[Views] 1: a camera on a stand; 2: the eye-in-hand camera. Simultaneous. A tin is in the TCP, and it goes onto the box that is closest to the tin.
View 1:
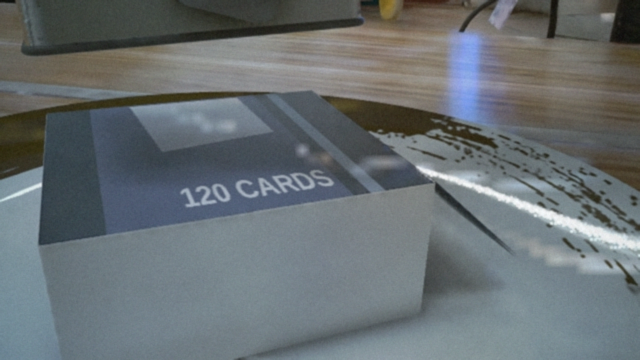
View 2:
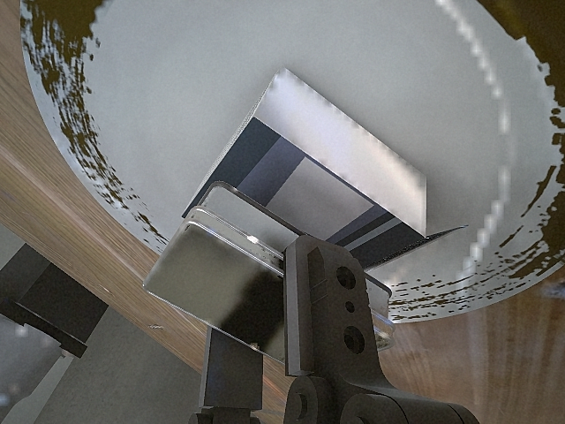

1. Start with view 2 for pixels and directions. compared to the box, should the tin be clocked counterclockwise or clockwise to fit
clockwise
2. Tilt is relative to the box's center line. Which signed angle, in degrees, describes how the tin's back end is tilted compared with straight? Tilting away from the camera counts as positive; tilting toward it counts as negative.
-4.8°
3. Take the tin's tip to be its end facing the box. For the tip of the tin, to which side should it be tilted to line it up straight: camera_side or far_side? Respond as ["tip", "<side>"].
["tip", "camera_side"]
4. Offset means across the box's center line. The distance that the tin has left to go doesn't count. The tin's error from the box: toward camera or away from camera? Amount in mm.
Toward camera, 8.9 mm.
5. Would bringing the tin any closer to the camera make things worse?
Yes
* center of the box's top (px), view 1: (219, 142)
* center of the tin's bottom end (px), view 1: (190, 28)
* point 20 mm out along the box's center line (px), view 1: (215, 65)
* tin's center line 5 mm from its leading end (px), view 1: (187, 7)
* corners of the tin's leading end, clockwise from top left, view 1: (29, 31), (293, 10), (371, 26), (20, 59)
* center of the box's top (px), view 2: (290, 227)
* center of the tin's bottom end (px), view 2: (274, 268)
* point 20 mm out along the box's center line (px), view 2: (278, 264)
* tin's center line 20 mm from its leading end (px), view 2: (259, 315)
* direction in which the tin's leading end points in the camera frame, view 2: [0.25, -0.68, 0.69]
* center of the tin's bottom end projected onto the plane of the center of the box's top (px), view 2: (292, 214)
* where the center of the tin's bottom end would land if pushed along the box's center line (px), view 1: (196, 134)
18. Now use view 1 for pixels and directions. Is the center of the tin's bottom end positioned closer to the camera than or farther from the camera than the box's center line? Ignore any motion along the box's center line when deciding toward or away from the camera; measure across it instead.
farther
